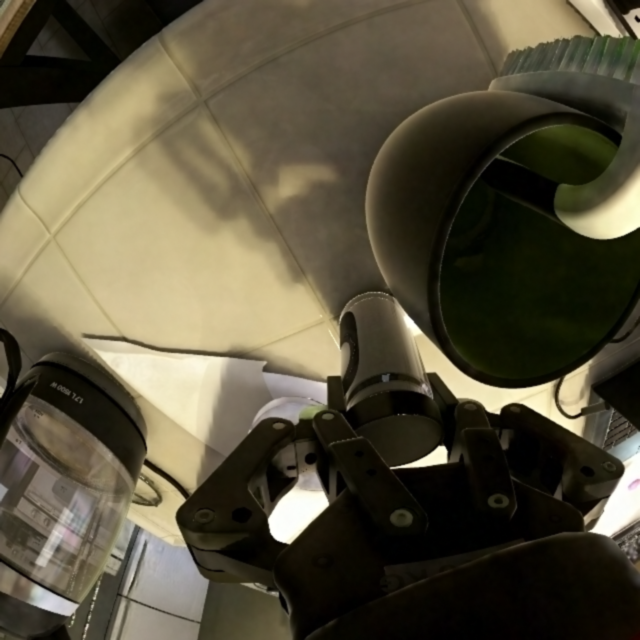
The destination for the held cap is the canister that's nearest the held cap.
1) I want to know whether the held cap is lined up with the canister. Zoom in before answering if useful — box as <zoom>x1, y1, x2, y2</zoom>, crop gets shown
<zoom>310, 330, 450, 470</zoom>
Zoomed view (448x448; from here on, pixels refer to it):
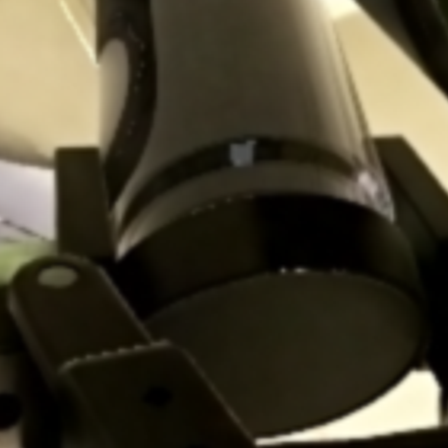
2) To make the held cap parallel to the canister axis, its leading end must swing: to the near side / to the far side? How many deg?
Far side, 5 degrees
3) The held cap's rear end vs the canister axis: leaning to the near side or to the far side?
Far side
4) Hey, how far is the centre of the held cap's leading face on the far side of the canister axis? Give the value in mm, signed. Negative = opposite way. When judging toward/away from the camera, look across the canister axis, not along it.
0
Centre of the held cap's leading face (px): (257, 295)
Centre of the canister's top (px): (252, 259)
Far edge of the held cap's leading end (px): (268, 373)
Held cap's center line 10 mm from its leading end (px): (267, 355)
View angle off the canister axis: 49 degrees
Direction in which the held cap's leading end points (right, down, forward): [0.00, -0.60, 0.80]
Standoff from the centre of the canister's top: 7 mm
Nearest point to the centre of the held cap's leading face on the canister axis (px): (258, 295)
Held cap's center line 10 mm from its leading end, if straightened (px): (265, 352)
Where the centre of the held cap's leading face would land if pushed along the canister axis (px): (251, 260)
